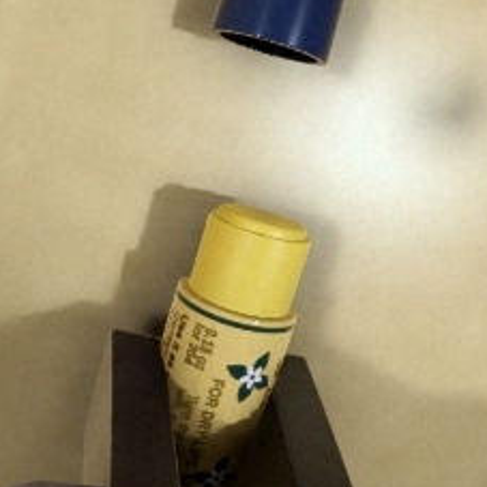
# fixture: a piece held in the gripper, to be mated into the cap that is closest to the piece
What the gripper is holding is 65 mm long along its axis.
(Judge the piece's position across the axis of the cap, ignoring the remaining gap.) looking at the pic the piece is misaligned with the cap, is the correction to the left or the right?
to the left
